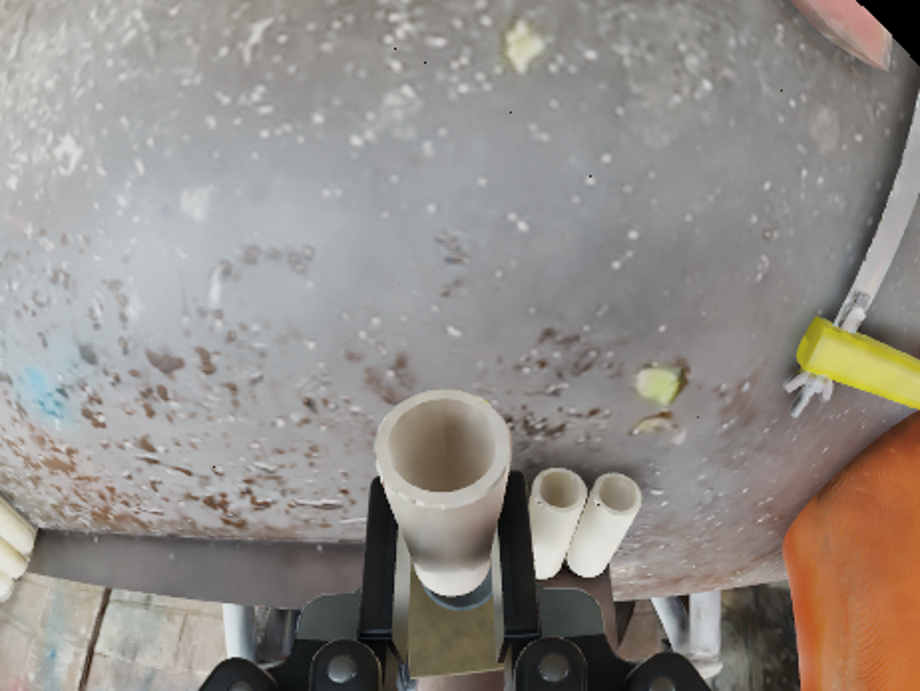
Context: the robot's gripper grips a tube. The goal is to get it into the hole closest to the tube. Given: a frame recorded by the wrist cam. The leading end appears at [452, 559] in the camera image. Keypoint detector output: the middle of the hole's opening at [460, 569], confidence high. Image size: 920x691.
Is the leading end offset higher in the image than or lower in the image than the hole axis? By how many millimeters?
lower, 0.5 mm
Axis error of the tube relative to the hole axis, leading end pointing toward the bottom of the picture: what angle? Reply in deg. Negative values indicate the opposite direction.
6
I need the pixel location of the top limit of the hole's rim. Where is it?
[459, 533]
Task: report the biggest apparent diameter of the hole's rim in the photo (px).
75 px
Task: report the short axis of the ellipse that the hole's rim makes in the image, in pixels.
73 px
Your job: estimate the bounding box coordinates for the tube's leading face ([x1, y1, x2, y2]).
[414, 523, 490, 596]
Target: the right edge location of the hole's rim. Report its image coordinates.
[498, 568]
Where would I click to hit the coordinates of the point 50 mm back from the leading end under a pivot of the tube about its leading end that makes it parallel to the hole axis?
[444, 508]
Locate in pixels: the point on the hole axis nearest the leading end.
[460, 557]
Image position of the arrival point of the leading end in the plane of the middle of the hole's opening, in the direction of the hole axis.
[454, 571]
